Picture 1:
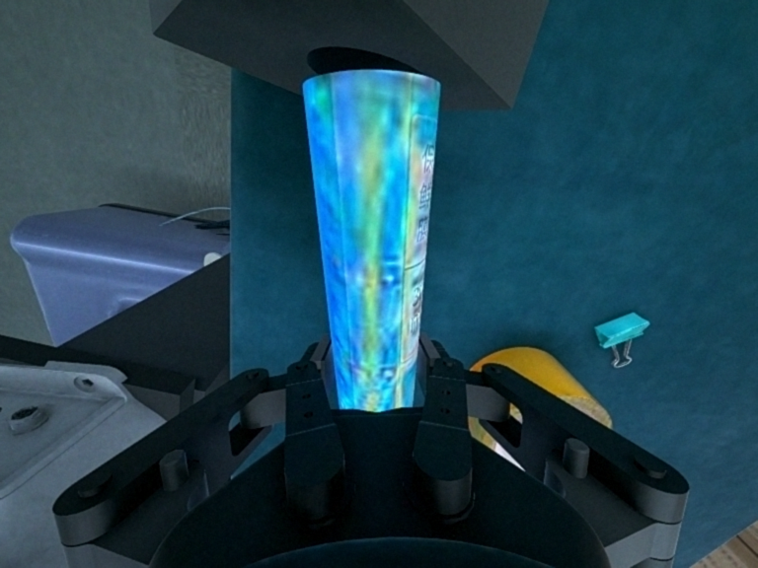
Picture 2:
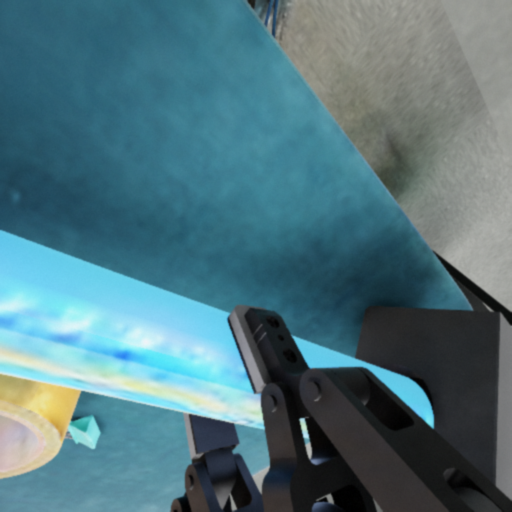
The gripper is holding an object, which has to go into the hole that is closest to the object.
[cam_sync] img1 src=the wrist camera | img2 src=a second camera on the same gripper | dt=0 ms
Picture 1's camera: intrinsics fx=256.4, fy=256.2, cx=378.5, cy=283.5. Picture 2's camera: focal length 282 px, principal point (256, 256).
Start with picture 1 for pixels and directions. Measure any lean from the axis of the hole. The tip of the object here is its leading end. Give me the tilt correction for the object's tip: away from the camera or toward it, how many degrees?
Away from the camera, 3°
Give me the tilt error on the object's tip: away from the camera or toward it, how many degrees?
Toward the camera, 3°
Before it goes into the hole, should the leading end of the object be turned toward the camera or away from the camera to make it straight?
away
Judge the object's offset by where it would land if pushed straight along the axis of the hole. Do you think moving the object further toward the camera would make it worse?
Yes
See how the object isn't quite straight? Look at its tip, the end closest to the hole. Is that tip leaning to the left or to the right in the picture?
Left
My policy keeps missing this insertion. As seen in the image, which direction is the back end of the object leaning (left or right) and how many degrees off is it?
Right, 12 degrees
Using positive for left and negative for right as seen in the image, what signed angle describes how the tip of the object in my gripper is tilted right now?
12°
